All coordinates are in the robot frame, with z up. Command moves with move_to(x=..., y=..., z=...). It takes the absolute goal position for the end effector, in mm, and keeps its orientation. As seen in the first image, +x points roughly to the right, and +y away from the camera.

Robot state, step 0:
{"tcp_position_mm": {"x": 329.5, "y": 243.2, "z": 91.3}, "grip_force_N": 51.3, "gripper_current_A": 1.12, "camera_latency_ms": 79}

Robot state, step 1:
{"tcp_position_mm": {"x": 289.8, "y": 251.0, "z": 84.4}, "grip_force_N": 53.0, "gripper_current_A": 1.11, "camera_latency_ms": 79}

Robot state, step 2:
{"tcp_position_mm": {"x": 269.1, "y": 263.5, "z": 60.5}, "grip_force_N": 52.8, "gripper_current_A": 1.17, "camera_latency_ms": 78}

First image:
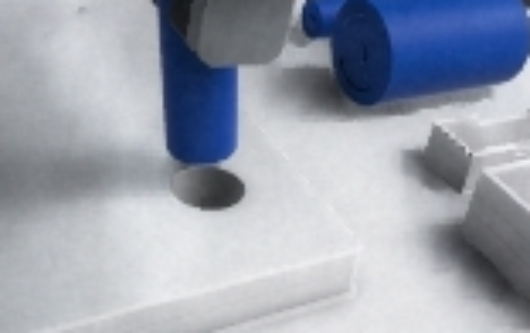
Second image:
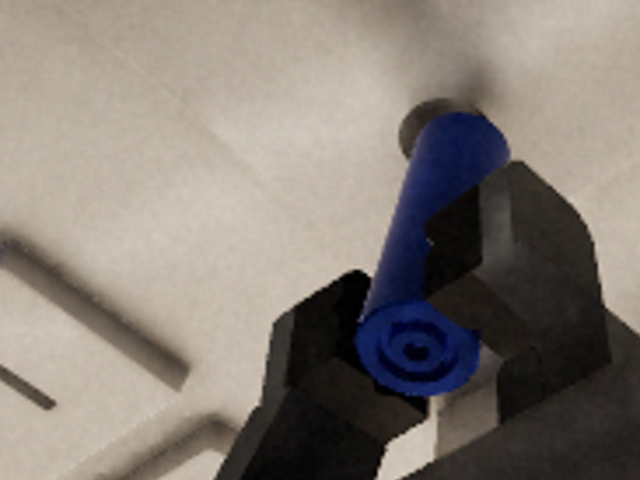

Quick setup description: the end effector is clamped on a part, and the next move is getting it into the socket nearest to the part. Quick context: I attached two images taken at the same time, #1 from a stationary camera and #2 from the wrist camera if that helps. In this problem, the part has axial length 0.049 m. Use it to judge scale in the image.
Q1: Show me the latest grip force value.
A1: 52.8 N
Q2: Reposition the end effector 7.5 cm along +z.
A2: move_to(x=269.1, y=263.5, z=135.5)
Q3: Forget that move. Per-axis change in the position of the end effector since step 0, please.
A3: {"x": -60.4, "y": 20.3, "z": -30.8}
